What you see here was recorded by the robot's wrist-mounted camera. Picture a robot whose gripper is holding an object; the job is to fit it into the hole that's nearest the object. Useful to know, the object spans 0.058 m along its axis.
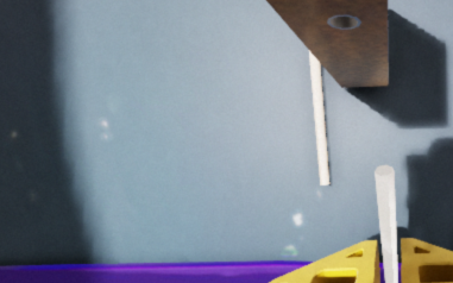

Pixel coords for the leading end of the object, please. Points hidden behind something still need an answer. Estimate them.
(384, 170)
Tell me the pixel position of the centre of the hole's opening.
(344, 22)
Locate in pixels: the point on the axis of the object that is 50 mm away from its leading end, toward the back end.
(391, 276)
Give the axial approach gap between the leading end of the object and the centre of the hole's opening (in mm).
31.3 mm
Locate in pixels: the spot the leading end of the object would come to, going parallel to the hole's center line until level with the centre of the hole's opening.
(378, 36)
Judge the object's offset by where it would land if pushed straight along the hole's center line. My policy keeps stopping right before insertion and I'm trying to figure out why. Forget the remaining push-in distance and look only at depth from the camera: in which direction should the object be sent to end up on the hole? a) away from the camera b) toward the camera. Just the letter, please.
b
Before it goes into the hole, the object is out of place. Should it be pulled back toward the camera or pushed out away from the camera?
Pulled back
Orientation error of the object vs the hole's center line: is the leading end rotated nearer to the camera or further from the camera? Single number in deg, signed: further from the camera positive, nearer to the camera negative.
-32
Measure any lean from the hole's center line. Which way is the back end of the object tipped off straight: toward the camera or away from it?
The back end is tipped away from the camera.
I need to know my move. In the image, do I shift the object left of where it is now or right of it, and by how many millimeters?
Left of it, 7.2 mm
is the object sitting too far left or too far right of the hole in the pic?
too far right
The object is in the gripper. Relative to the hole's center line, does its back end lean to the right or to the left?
Right
